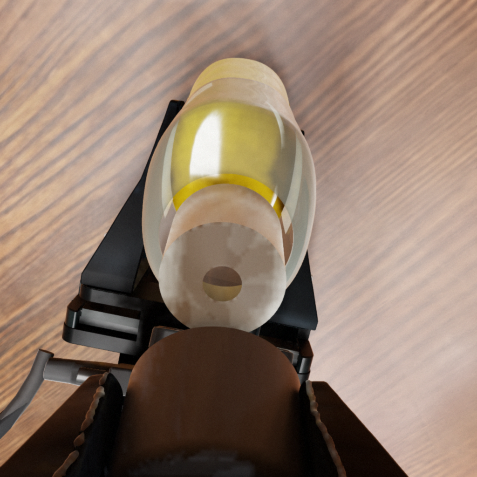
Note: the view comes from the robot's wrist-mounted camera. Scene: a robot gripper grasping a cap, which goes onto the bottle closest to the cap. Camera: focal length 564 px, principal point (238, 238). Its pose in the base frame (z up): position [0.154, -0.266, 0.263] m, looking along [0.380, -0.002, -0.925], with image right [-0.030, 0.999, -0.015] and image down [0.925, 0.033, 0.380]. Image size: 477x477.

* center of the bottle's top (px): (222, 283)
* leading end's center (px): (214, 396)
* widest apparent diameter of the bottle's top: 128 px
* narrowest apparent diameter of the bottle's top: 114 px
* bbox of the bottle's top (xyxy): [158, 224, 286, 338]
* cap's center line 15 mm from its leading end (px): (210, 462)
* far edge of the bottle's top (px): (217, 339)
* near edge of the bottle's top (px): (227, 223)
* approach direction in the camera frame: [0.01, -0.38, 0.93]
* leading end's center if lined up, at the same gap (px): (218, 326)
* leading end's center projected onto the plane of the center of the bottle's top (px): (218, 347)
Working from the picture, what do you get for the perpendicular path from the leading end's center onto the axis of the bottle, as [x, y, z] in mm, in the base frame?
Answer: [-15.1, 0.4, 0.0]
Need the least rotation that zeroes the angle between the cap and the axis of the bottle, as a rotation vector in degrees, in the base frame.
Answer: [1, -5, 0]
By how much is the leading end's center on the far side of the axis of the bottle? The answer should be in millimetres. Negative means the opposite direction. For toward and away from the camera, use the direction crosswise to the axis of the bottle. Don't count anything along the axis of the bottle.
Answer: 15.1
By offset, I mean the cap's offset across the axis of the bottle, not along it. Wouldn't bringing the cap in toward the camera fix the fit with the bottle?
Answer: Yes
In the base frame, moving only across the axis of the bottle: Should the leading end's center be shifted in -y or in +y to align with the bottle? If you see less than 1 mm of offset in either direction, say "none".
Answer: none
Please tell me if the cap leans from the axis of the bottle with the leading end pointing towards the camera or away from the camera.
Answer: towards
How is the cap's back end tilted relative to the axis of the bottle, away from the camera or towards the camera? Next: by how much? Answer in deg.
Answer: away, 5 degrees
